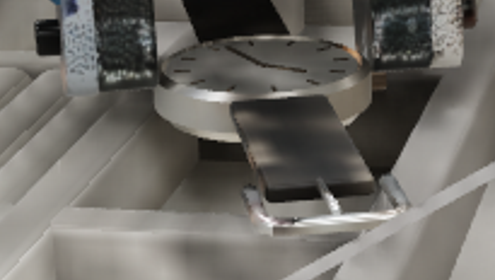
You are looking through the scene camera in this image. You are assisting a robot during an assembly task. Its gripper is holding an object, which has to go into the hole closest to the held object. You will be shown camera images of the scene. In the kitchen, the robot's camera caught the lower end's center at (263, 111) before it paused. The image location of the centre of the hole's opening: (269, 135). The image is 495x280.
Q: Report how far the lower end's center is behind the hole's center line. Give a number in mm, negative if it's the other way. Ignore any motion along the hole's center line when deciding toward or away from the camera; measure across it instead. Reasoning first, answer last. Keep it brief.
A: Lower end at (263, 111), hole at (269, 135)
Gap along the axis ≈ 2.9 mm
Pushed straight in, it lands at (264, 128)
Its miss has a component of 7.0 px away from the viewer
Scale that way ≈ 2.0 px/mm
Offset = 7.0 / 2.0 = 3.5 mm
Answer: 3.5

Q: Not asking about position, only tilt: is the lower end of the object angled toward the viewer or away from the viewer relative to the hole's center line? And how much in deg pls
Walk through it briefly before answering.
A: Lower end at (263, 111)
10 mm back along its center line: (261, 51)
If it were straight, that would be at (260, 51)
The difference has a component of 0.0 px toward the viewer
At about 1.79 px/mm, that's 0.0 / 1.79 = 0.0 mm
Its tail end leans asin(0.0 / 10) = 0° that way
Answer: 0°

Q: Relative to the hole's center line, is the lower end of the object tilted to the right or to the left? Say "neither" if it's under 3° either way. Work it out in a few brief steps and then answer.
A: Lower end at (263, 111)
10 mm back along its center line: (261, 51)
If it were straight, that would be at (260, 51)
The difference has a component of 0.8 px to the right
At about 6.32 px/mm, that's 0.8 / 6.32 = 0.1 mm
Its tail end leans asin(0.1 / 10) = 1° that way, so its lower end points to the left
Answer: neither
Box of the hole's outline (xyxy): [68, 68, 442, 218]
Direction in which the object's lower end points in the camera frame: [0.03, 0.95, 0.31]
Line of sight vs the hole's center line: 71°
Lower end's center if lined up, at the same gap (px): (268, 117)
